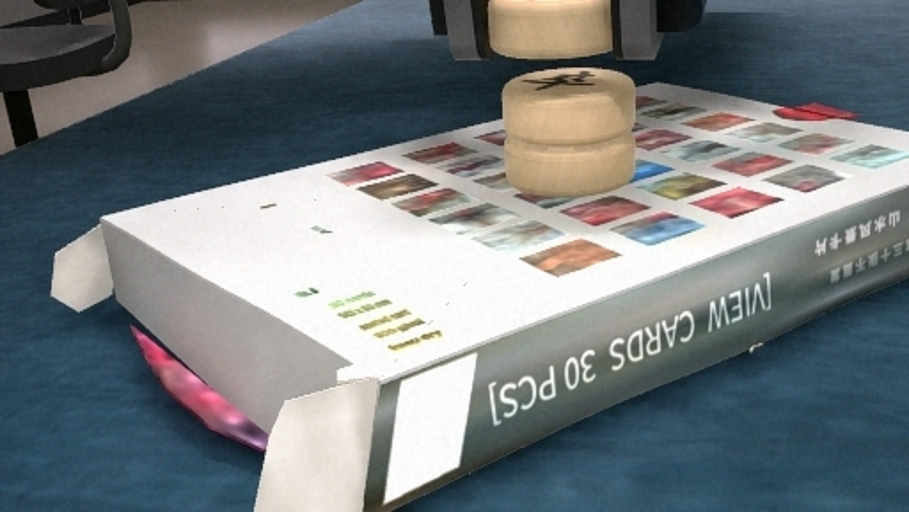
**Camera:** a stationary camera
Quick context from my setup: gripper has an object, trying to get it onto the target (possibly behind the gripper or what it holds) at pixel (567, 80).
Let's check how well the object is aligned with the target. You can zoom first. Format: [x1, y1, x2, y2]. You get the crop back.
[440, 0, 680, 240]
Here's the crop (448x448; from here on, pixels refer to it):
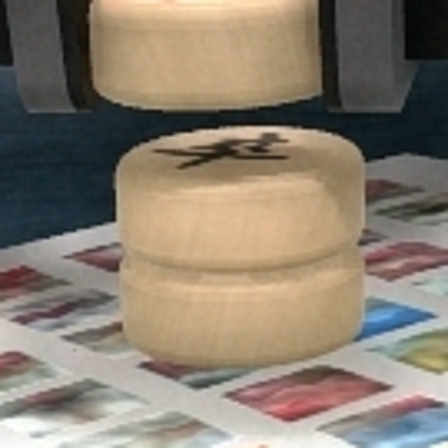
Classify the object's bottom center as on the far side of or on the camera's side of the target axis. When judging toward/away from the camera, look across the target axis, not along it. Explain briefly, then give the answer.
Bottom at [221, 87], target at [238, 150]
Gap along the axis ≈ 7.7 mm
Pushed straight on, it lands at [223, 164]
Its miss has a component of 13.1 px towards the camera
Scale that way ≈ 2.25 px/mm
Offset = 13.1 / 2.25 = 5.8 mm
So: Camera's side
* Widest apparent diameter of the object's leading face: 258 px
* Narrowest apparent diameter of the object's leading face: 50 px
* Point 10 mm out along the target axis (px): [235, 52]
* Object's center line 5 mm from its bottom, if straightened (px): [219, 35]
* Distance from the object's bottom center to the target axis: 6.0 mm
